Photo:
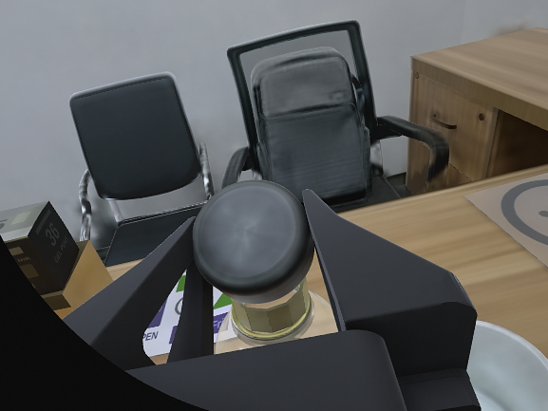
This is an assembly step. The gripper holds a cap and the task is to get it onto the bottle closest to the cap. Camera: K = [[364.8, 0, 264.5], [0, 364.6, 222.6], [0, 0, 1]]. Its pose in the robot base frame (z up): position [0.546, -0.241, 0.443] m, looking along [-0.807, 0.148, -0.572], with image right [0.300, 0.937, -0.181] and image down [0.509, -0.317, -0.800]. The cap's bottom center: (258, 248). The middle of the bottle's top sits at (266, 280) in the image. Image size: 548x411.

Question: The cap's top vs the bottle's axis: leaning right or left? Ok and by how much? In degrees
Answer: 9 degrees left
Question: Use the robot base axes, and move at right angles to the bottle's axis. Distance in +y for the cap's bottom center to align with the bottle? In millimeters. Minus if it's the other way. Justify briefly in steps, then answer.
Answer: Move right ≈ -0.4 mm, along [0.14, 0.99, 0.00]
Move away from the camera ≈ 14.7 mm, along [-0.99, 0.14, 0.00]
y: -0.4 × 0.99 + 14.7 × 0.14 = 1.7 mm
So: 1.7
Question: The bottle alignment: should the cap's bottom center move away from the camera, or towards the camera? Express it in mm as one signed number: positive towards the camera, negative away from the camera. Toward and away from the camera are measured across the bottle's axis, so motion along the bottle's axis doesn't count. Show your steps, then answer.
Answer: Bottom at (258, 248), bottle at (266, 280)
Gap along the axis ≈ 31.0 mm
Pushed straight on, it lands at (272, 304)
Its miss has a component of 24.4 px towards the camera
Scale that way ≈ 1.65 px/mm
Offset = 24.4 / 1.65 = 14.8 mm
So: -14.8
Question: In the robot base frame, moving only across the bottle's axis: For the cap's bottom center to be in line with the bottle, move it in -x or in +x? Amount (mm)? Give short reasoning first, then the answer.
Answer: Move right ≈ -0.4 mm, along [0.14, 0.99, 0.00]
Move away from the camera ≈ 14.7 mm, along [-0.99, 0.14, 0.00]
x: -0.4 × 0.14 + 14.7 × -0.99 = -14.6 mm
So: 14.6 mm -x
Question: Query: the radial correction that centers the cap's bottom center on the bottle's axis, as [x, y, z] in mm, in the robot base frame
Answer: [-14.6, 1.7, 0.0]
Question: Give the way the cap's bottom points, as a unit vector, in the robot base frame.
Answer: [-0.45, 0.22, -0.87]
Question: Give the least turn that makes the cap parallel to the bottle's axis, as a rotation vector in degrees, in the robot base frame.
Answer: [-13, -27, 0]
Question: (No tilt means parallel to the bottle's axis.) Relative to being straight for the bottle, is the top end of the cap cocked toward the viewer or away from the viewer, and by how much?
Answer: Toward the viewer, 29°
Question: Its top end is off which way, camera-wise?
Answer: Toward the camera.
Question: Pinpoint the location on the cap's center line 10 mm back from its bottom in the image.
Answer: (251, 238)
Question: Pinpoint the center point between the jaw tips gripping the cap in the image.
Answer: (253, 216)
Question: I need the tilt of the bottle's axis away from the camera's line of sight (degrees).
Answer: 46
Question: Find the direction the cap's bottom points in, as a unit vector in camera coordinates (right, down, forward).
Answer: [0.23, 0.39, 0.89]
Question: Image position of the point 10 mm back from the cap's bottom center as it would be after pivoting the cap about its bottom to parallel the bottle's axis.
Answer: (253, 226)
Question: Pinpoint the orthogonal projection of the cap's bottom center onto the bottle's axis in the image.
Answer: (252, 226)
